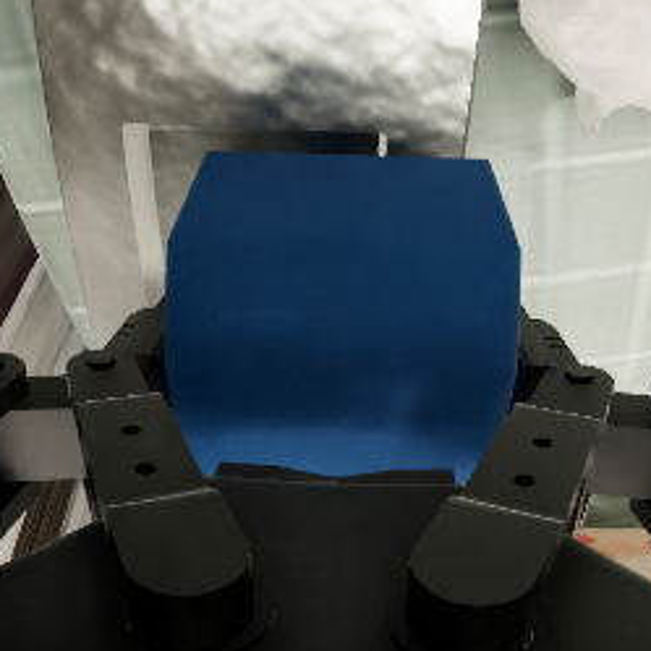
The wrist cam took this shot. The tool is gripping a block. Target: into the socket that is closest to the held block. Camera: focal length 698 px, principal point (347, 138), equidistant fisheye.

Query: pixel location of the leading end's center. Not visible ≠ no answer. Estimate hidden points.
(344, 273)

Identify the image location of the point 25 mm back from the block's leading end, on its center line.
(342, 342)

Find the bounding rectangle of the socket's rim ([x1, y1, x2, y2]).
[121, 123, 387, 329]

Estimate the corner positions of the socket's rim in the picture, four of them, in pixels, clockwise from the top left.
(121, 123), (387, 133), (369, 329), (149, 317)

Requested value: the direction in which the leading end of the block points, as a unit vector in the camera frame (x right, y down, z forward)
[0.02, -0.42, 0.91]

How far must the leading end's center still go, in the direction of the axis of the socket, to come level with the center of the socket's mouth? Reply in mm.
19.4 mm

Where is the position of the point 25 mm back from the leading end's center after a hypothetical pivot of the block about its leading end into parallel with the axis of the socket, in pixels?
(344, 348)

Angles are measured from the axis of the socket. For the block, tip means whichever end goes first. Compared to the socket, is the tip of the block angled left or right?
Right.

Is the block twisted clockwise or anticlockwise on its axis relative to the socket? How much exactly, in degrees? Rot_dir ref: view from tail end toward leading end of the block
1° anticlockwise

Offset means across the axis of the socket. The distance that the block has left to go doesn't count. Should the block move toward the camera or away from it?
away

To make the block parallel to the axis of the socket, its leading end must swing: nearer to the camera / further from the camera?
nearer

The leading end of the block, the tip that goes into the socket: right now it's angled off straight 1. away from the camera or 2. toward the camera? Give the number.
1
